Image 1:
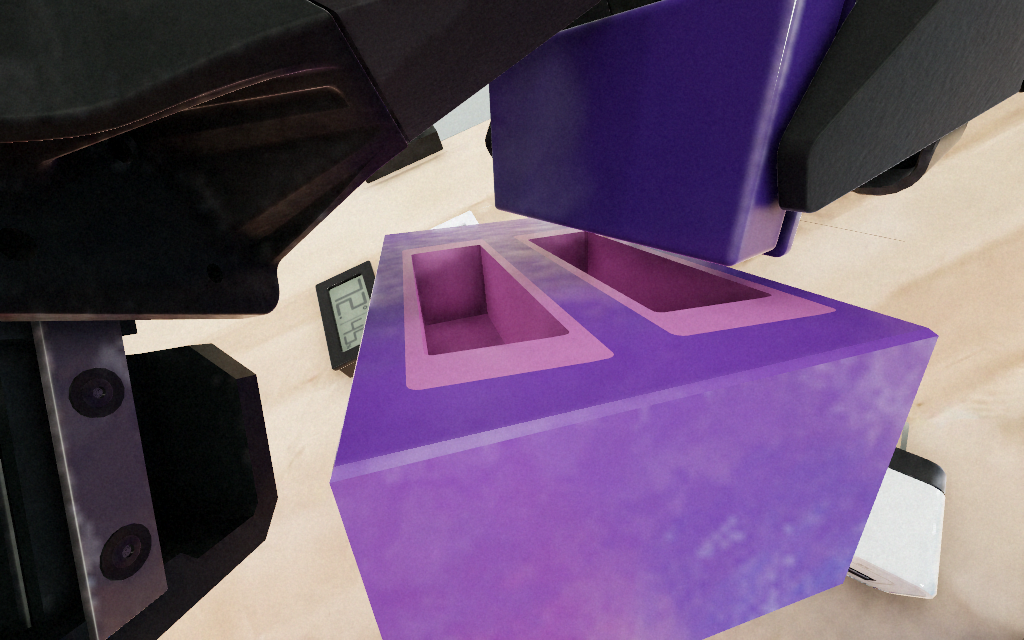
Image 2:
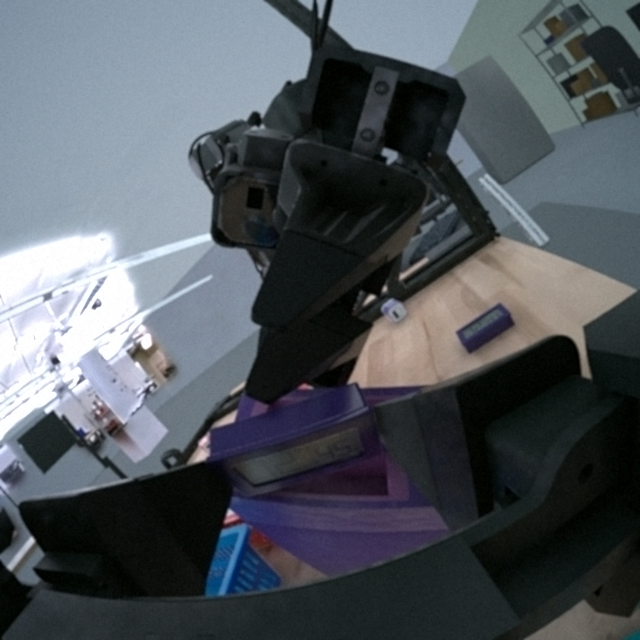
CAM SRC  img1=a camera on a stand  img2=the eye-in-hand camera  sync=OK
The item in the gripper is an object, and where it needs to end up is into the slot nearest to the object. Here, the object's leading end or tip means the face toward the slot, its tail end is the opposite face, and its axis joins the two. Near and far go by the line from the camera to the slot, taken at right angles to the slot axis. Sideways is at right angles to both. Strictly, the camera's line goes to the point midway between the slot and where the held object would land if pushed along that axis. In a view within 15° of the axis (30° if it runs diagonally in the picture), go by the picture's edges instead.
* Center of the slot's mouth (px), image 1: [610, 258]
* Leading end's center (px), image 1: [605, 229]
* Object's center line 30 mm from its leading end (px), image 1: [620, 38]
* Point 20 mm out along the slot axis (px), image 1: [612, 150]
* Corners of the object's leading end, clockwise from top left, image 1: [492, 213], [541, 205], [790, 256], [738, 279]
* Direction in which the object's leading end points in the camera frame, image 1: [0.03, 0.89, 0.45]
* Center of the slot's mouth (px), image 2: [316, 474]
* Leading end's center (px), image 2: [309, 463]
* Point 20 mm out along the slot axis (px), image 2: [306, 453]
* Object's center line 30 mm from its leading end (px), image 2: [284, 425]
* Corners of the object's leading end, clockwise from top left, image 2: [242, 466], [370, 426], [382, 455], [245, 497]
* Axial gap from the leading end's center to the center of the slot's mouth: 6 mm
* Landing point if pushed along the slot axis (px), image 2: [312, 469]
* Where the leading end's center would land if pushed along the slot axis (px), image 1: [605, 261]
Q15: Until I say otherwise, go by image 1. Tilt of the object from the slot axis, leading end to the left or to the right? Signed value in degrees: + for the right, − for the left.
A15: -3
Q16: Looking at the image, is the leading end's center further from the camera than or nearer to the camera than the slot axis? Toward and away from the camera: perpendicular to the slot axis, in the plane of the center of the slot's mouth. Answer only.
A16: Nearer
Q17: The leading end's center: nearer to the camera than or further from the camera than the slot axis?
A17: Nearer
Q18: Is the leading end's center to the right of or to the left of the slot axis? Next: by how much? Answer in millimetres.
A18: Left, 1 mm
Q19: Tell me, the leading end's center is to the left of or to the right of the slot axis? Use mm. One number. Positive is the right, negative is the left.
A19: -1
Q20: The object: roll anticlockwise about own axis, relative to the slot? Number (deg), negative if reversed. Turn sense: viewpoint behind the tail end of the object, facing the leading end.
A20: 20
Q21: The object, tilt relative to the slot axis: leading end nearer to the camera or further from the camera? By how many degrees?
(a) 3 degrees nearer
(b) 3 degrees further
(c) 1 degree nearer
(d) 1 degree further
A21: b
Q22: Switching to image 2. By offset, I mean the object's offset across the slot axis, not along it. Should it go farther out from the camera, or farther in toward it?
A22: Farther in toward the camera, 3 mm.
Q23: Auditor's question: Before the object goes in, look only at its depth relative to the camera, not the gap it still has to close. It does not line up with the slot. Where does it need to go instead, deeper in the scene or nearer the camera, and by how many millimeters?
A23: Nearer the camera, 3 mm
